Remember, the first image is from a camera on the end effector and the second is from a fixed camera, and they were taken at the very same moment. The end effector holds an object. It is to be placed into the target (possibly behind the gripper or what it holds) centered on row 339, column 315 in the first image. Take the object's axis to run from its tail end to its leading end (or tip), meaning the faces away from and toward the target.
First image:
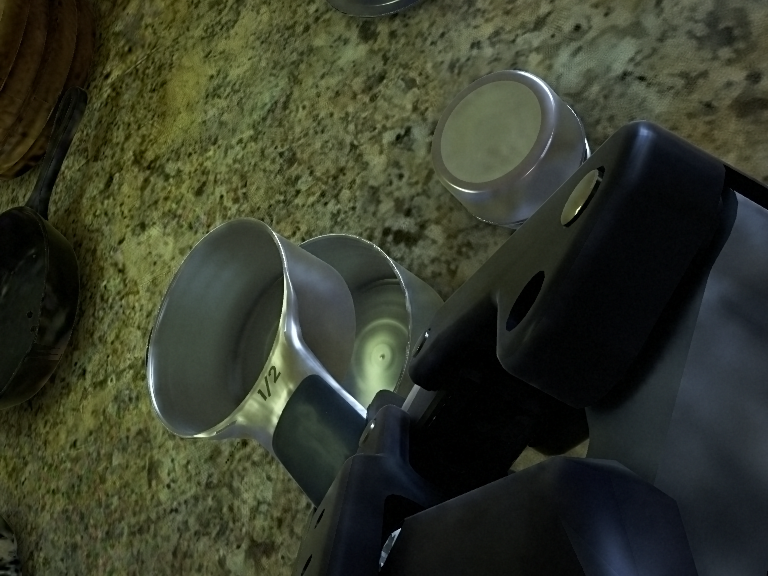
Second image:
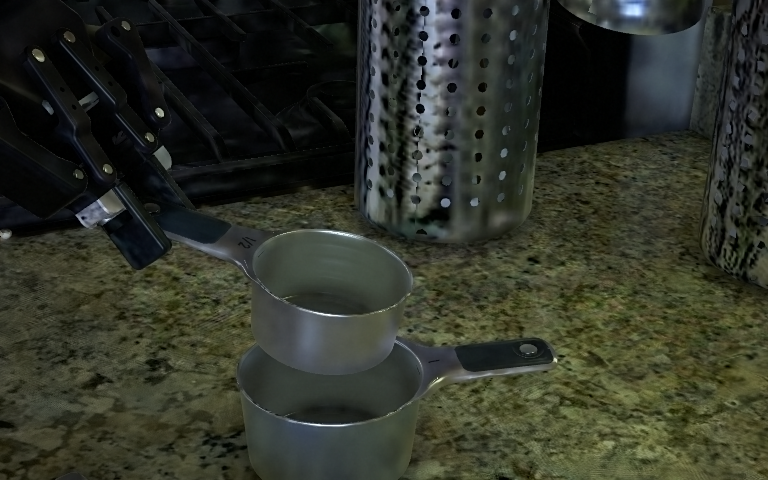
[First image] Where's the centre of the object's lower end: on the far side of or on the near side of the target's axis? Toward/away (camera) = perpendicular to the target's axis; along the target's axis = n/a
Near side
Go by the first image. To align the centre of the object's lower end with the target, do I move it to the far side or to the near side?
Far side
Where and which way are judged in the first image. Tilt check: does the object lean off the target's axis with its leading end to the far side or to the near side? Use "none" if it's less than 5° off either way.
Near side
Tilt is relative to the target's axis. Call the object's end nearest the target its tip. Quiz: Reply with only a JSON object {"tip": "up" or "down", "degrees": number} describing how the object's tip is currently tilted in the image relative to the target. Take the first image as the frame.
{"tip": "down", "degrees": 3}
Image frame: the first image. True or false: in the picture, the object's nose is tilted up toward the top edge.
False
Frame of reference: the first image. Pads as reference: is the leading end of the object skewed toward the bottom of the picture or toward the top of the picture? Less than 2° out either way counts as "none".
none
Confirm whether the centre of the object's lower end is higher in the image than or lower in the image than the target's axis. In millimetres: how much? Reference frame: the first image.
5.0 mm lower
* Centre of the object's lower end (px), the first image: [291, 347]
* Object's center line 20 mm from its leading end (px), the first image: [246, 333]
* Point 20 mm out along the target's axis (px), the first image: [279, 330]
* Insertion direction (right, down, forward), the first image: [0.56, 0.24, 0.79]
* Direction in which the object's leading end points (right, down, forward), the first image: [0.64, 0.30, 0.70]
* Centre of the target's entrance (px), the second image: [331, 370]
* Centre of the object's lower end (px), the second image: [322, 334]
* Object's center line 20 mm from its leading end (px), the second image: [328, 297]
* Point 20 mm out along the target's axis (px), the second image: [331, 333]
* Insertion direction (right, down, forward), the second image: [-0.03, 0.90, 0.45]
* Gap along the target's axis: 16.4 mm
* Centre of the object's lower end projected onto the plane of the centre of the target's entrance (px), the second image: [322, 364]
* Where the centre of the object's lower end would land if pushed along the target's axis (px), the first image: [320, 354]
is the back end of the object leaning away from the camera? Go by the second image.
no
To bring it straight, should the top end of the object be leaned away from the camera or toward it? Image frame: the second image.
Lean it 3 degrees away from the camera.
